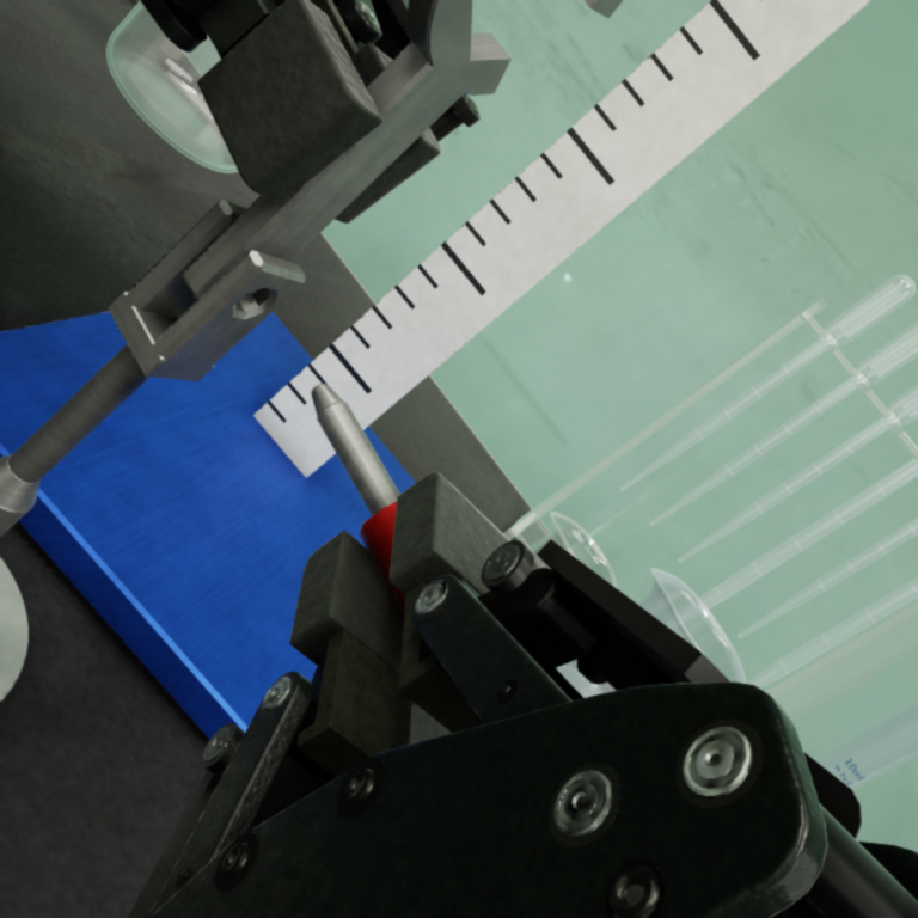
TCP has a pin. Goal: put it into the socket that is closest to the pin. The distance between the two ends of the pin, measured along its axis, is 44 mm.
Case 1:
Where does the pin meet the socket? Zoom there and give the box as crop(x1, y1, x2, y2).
crop(180, 240, 500, 560)
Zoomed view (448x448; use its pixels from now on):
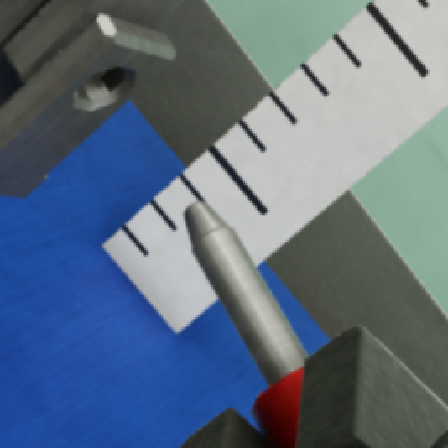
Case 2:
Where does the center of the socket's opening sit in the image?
(104, 88)
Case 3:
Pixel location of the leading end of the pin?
(193, 206)
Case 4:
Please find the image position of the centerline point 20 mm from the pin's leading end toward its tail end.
(286, 368)
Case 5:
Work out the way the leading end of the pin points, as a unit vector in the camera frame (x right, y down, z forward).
[-0.50, -0.83, 0.22]
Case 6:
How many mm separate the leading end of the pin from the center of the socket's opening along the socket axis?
15.2 mm
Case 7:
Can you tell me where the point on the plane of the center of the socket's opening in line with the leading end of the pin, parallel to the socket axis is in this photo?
(125, 91)
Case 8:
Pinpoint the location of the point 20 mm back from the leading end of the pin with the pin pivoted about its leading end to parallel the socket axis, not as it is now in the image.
(288, 367)
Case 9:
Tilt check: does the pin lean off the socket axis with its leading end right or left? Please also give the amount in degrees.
Right, 1 deg
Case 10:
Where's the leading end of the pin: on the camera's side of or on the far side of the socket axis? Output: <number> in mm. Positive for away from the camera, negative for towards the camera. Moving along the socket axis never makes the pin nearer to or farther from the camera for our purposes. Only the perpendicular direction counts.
3.0
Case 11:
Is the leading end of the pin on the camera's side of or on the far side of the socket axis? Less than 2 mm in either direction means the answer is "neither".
Far side
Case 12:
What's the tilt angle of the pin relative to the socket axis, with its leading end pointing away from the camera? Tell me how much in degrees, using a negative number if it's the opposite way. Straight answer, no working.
0
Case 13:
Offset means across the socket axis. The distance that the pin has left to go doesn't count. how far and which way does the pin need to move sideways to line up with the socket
1.7 mm left
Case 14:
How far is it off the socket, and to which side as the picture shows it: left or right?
1.7 mm to the right
